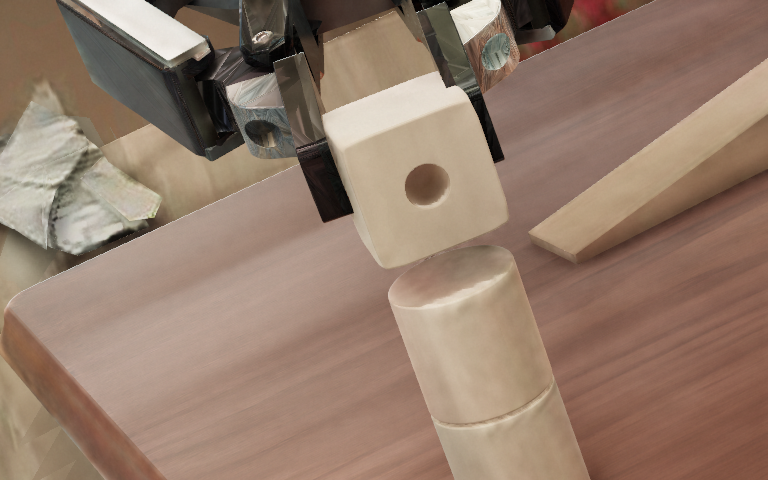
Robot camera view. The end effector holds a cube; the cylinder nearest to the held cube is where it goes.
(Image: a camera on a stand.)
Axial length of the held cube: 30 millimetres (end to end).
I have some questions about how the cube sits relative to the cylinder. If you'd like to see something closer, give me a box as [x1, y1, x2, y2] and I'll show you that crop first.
[290, 40, 590, 340]
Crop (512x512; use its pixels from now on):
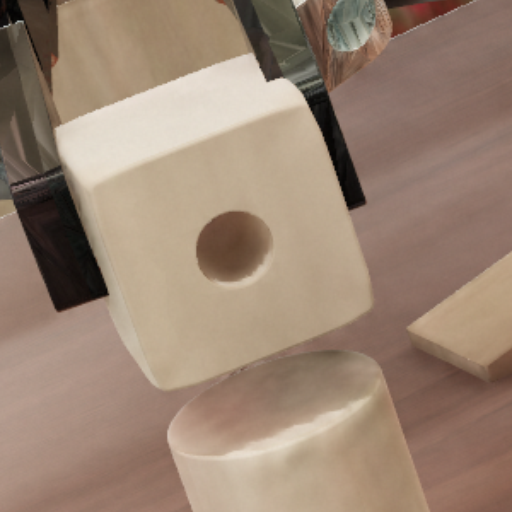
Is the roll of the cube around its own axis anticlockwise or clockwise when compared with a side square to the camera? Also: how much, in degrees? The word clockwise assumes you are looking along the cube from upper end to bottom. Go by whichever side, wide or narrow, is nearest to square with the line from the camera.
Anticlockwise, 7°
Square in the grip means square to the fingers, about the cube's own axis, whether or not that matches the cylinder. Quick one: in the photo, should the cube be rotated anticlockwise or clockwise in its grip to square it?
It should be rotated clockwise in its grip.
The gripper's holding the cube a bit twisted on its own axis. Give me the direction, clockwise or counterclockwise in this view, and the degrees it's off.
Counterclockwise, 8°
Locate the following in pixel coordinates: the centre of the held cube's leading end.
(247, 326)
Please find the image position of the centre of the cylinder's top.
(272, 401)
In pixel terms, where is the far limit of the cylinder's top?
(259, 362)
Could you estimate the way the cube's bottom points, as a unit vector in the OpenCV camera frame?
[0.32, 0.89, 0.34]
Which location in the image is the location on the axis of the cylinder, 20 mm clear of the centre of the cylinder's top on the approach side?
(224, 262)
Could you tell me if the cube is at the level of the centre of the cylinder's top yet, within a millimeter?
No
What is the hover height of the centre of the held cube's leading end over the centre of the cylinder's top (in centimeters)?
1.07 cm
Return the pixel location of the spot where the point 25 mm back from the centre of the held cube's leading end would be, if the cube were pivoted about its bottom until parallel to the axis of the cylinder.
(186, 149)
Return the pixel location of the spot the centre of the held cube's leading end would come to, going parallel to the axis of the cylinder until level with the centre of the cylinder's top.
(273, 400)
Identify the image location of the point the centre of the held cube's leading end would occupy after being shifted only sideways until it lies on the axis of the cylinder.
(247, 327)
